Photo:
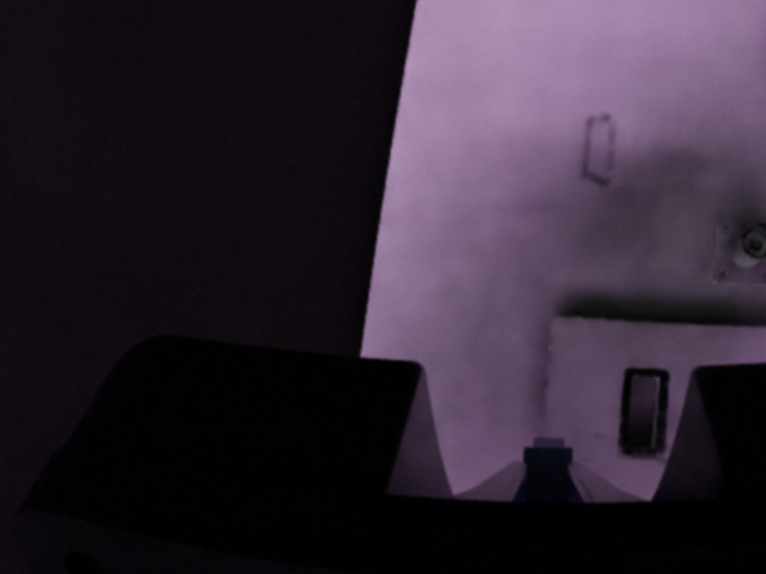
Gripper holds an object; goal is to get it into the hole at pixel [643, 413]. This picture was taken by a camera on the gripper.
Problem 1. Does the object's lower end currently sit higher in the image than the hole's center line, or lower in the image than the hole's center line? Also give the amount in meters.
lower, 0.013 m
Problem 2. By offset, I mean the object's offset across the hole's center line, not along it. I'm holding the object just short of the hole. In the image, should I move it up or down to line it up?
up
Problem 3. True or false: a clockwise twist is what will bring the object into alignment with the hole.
True
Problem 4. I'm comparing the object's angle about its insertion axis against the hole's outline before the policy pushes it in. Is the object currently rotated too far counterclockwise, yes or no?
Yes.
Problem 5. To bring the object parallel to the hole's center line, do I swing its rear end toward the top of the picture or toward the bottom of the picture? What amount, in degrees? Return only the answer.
up, 13°
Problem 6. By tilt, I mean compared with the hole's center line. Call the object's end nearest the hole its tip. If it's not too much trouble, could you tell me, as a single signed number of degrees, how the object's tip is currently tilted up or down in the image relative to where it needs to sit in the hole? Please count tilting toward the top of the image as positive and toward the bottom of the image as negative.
+13°
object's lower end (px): (548, 479)
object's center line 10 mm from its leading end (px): (547, 494)
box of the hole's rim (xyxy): [625, 375, 660, 450]
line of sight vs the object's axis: 19°
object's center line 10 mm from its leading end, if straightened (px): (548, 484)
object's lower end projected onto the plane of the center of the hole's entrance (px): (549, 464)
